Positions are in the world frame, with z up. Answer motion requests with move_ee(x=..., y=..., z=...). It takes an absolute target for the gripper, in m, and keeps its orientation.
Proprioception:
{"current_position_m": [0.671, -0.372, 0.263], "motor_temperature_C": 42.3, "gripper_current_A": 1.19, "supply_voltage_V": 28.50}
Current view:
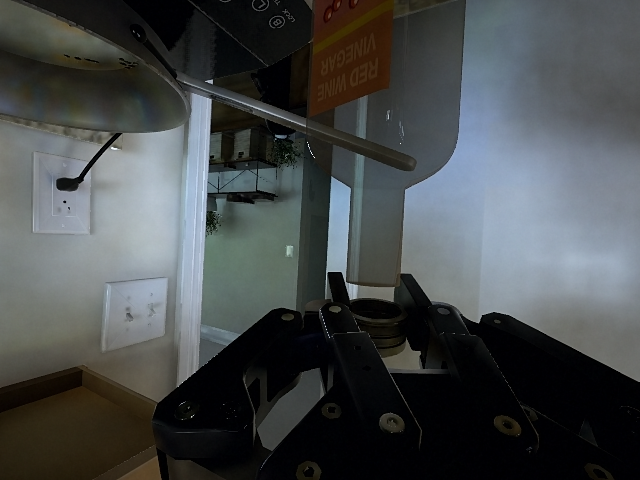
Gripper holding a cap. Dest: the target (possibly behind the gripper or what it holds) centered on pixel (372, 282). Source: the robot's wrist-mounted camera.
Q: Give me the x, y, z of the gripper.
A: [0.671, -0.372, 0.263]
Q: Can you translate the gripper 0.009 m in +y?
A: move_ee(x=0.671, y=-0.363, z=0.263)
